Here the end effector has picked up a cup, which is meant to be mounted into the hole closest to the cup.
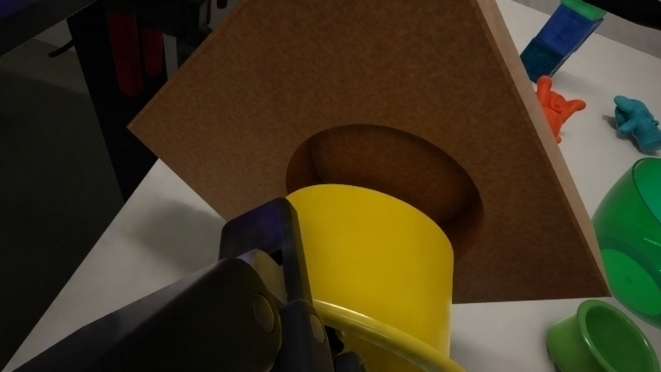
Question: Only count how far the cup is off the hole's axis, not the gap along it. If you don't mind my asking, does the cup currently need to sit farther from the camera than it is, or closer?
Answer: closer
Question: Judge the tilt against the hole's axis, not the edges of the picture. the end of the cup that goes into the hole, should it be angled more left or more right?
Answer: right
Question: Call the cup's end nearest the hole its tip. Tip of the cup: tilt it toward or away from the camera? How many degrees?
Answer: Away, 7°
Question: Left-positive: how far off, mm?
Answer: 1.4 mm
